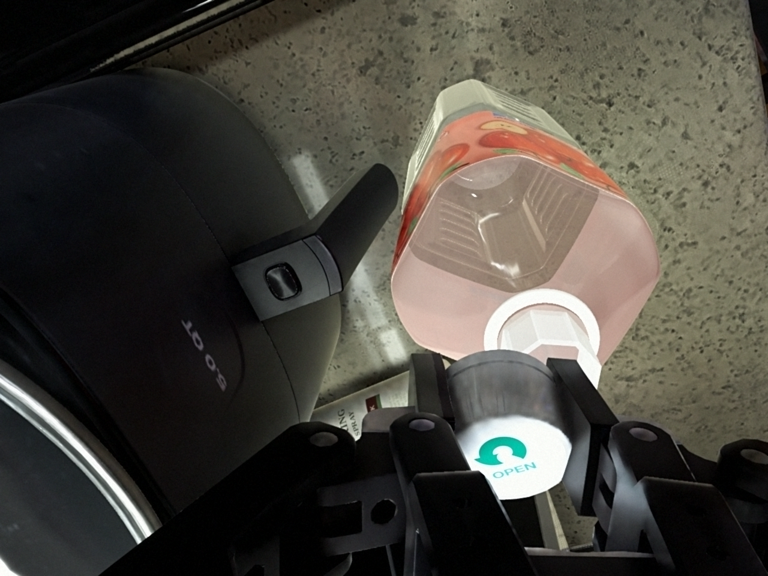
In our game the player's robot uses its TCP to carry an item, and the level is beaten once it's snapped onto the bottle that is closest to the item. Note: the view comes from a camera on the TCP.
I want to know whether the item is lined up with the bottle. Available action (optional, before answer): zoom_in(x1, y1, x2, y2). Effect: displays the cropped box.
zoom_in(290, 186, 680, 576)
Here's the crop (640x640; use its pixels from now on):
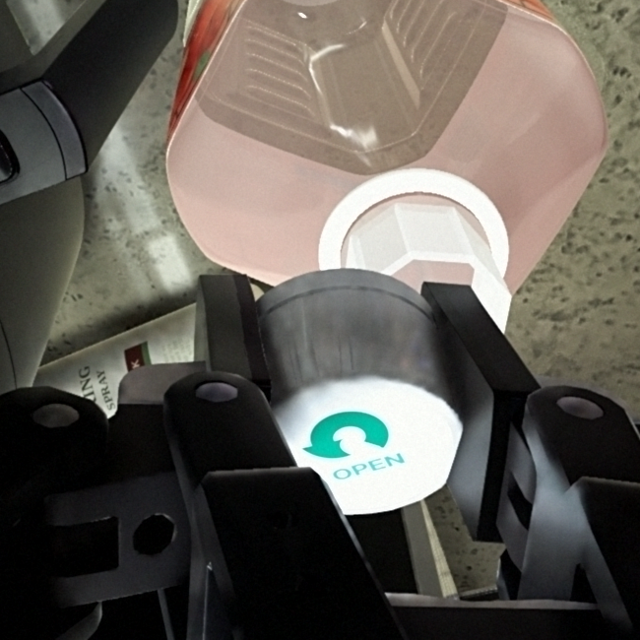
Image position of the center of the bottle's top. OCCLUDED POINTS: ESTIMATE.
(431, 318)
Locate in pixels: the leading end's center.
(336, 343)
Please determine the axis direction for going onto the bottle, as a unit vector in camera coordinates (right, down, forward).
[0.07, -0.40, 0.91]
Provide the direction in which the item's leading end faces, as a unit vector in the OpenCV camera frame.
[0.03, -0.59, 0.81]
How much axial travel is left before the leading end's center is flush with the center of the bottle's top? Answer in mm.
6.6 mm
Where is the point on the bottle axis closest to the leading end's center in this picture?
(439, 341)
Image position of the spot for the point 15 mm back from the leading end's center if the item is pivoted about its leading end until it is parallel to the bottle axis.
(346, 402)
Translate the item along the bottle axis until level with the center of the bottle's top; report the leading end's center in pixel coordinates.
(332, 320)
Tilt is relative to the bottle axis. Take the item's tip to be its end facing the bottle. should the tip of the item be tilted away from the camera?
yes
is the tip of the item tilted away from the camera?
no
